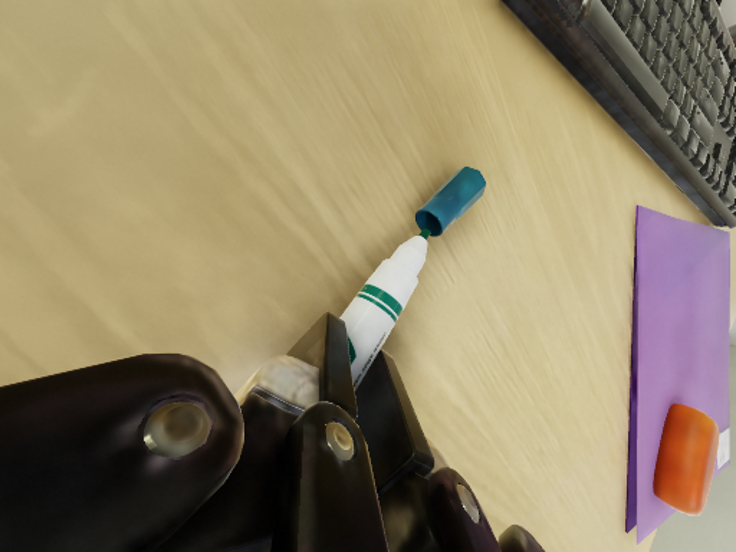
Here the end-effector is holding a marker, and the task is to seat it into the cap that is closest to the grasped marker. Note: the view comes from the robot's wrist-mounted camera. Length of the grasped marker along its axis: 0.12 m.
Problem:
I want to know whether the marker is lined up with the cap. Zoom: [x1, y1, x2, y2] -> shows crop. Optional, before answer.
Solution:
[350, 150, 500, 300]
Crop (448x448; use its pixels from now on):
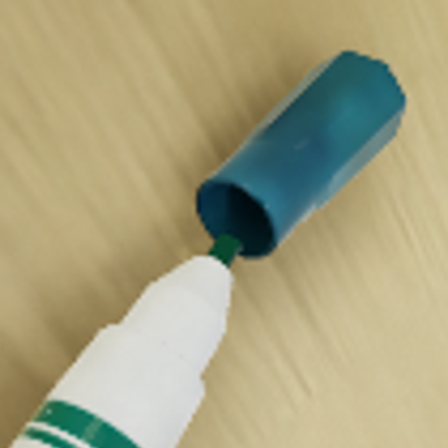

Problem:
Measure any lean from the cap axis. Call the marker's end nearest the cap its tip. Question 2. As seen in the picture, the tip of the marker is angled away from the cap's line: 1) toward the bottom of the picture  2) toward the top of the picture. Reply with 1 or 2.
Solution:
2

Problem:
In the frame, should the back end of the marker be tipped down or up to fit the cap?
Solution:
up

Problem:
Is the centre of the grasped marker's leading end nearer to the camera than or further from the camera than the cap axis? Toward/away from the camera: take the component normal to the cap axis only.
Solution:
Nearer

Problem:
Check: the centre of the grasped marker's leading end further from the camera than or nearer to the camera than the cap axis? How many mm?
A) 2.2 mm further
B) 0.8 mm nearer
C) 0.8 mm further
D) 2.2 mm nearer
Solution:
D

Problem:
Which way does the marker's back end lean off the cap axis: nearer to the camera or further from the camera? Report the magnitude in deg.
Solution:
1° nearer

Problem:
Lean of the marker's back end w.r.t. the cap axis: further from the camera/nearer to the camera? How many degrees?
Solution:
1° nearer

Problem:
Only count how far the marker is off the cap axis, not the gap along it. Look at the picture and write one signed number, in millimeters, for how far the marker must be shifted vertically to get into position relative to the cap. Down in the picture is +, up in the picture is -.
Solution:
-1.8 mm
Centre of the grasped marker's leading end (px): (234, 237)
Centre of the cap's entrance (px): (234, 220)
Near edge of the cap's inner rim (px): (255, 199)
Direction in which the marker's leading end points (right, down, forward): [0.55, -0.77, 0.33]
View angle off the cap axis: 53°
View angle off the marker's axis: 53°
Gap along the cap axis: 3.6 mm
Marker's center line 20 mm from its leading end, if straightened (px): (145, 327)
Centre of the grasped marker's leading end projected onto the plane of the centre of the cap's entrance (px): (250, 222)
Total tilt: 10°
